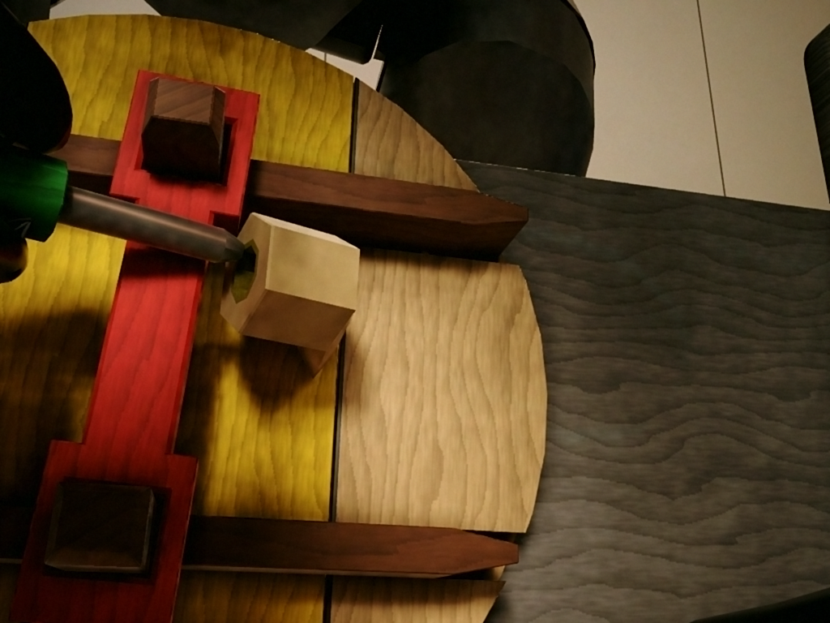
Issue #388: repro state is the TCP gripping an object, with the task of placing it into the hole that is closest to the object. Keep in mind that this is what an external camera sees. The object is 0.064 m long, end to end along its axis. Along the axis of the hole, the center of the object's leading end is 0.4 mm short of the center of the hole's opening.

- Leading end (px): (241, 251)
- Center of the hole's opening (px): (244, 271)
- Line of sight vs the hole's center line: 69.3 deg
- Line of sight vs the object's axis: 69.1 deg
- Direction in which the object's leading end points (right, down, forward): [0.81, 0.21, 0.55]
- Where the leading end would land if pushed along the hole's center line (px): (242, 252)
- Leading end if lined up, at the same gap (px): (243, 271)
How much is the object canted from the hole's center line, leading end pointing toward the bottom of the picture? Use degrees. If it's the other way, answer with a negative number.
0.6
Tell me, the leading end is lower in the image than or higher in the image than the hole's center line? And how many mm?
Higher, 4.0 mm
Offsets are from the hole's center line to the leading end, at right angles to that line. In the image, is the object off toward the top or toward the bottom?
Top
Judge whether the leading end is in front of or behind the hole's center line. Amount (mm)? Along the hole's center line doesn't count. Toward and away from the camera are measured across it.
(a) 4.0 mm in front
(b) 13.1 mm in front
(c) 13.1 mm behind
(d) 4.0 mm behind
d
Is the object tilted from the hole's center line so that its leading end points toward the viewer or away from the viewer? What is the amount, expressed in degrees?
Away, 0.7 deg
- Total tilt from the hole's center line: 0.9 deg
